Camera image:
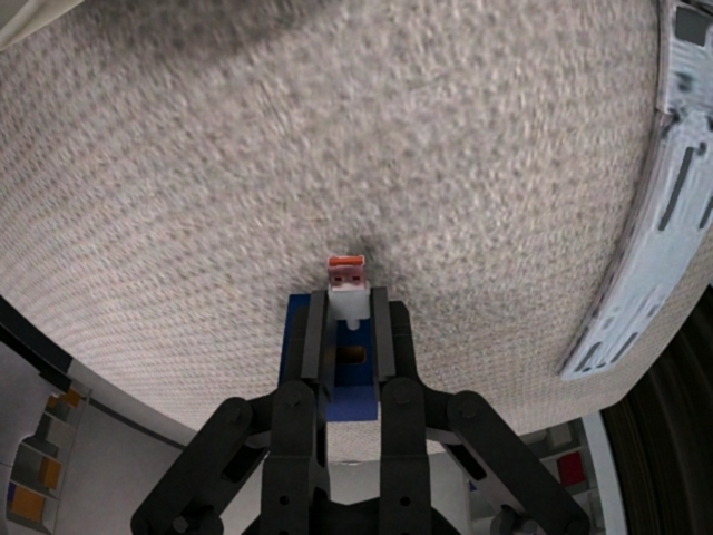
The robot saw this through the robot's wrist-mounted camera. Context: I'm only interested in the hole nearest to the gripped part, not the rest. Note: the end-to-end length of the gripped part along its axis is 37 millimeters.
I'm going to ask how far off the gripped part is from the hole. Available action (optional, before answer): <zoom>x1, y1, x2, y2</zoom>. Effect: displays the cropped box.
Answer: <zoom>250, 230, 440, 420</zoom>
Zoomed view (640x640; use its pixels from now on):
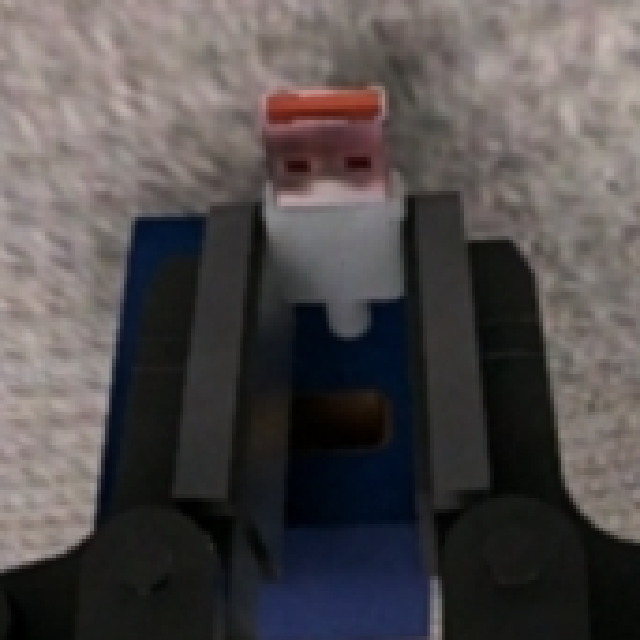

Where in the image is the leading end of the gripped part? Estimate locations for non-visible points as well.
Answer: [349, 322]

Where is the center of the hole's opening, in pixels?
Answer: [320, 421]

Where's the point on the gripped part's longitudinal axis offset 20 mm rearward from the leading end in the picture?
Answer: [336, 217]

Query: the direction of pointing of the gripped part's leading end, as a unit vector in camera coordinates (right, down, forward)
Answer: [0.06, 0.70, 0.71]

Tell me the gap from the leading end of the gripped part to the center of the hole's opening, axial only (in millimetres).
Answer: 7

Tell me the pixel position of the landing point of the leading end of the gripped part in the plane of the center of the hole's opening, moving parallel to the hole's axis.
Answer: [352, 351]

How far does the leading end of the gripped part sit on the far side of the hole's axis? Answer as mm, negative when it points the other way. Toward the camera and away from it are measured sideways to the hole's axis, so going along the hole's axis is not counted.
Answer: 10

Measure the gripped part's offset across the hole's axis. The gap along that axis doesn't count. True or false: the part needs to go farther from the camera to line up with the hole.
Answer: False

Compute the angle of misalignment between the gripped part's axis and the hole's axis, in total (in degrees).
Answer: 1
